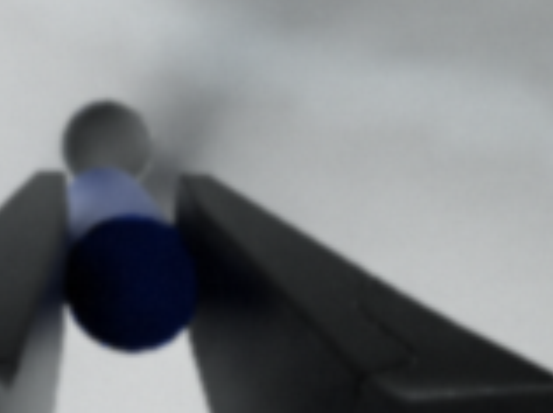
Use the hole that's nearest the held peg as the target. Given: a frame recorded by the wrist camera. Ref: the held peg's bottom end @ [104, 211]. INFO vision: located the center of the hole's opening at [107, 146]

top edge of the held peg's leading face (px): [104, 166]
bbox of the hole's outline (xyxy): [62, 100, 154, 192]
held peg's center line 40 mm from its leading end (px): [125, 266]
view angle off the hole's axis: 3°
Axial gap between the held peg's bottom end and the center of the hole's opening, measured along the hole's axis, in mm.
Can't tell exactly when looking along the axis: roughly 0 to 4 mm. A look from the side would settle it.
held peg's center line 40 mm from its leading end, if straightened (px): [91, 249]
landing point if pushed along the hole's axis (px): [105, 210]
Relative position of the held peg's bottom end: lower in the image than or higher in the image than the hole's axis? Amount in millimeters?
lower, 11.7 mm
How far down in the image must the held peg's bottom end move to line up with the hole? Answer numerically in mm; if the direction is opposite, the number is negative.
-11.7
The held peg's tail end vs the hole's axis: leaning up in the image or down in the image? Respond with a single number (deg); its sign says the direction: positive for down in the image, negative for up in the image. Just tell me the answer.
3
